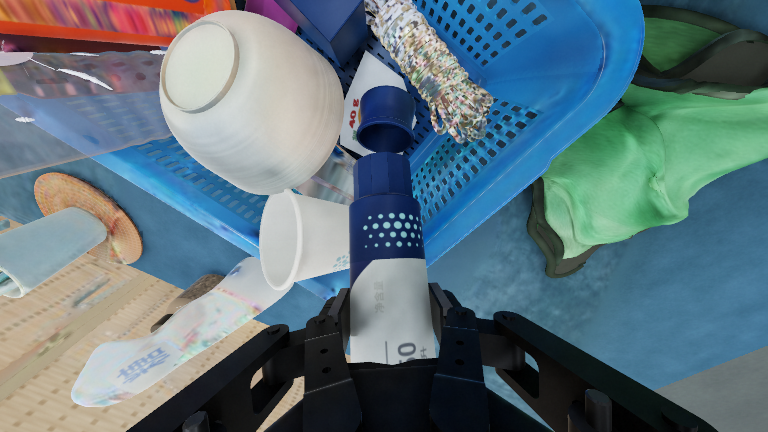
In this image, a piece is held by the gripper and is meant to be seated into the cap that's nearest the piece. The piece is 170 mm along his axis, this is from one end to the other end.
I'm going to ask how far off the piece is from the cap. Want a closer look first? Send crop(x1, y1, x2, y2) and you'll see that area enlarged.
crop(210, 20, 590, 400)
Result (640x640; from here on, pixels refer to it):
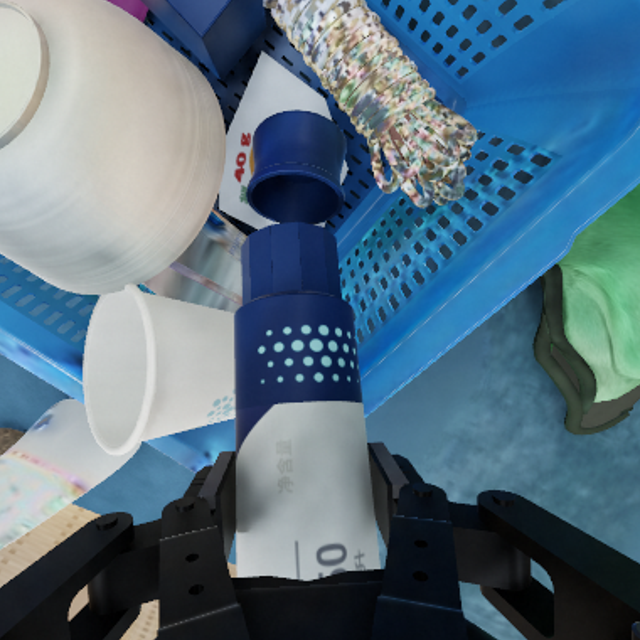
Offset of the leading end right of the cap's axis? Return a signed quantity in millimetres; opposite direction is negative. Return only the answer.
-1
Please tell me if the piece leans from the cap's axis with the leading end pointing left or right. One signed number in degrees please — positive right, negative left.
-7
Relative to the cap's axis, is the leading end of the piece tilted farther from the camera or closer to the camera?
farther
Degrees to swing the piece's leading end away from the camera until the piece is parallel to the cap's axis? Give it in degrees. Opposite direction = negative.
-4
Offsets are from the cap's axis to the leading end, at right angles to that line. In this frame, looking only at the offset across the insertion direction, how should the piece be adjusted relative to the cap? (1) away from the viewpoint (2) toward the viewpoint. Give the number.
1
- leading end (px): (289, 248)
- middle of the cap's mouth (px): (295, 201)
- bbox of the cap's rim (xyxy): [251, 174, 339, 223]
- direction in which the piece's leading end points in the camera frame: [-0.06, -0.96, 0.29]
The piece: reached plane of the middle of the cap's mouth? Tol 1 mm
no
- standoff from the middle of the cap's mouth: 31 mm
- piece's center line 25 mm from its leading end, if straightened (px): (285, 302)
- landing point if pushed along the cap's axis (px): (294, 184)
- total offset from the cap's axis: 14 mm
